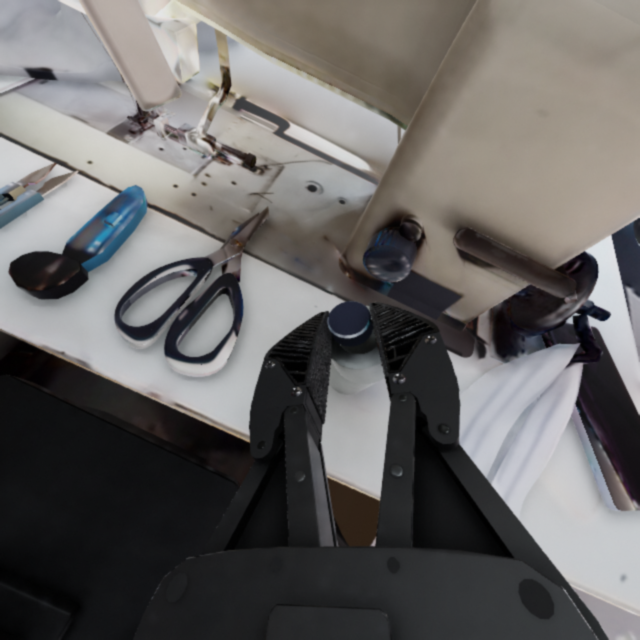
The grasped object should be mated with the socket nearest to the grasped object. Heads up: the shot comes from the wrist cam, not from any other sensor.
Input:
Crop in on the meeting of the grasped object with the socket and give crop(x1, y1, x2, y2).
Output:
crop(300, 300, 400, 400)
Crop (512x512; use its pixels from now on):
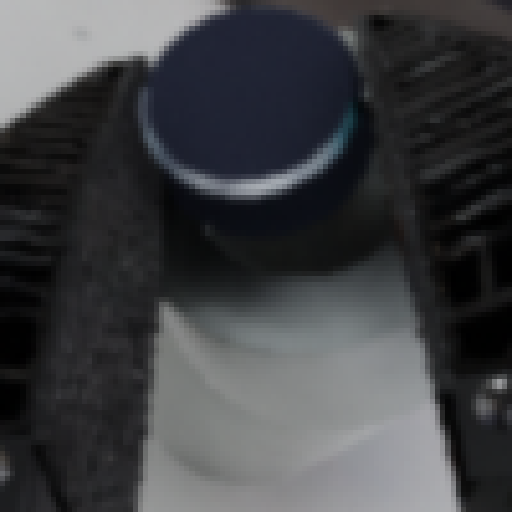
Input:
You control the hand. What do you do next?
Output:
Shift the grasped object 0.003 m to the right and 0.002 m nearer to the camera. Then slide it straight in.
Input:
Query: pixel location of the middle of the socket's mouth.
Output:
(303, 179)
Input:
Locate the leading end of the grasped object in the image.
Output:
(266, 148)
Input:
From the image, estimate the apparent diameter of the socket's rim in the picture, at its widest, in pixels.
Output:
223 px
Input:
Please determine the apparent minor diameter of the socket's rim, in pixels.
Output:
189 px
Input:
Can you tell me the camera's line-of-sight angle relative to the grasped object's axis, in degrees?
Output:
31 degrees
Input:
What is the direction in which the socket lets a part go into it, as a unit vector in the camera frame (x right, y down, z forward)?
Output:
[0.26, 0.53, 0.81]
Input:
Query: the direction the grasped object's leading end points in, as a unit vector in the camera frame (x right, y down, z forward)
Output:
[0.25, 0.51, 0.82]
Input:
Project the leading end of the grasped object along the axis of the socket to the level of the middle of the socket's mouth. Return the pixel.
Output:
(274, 173)
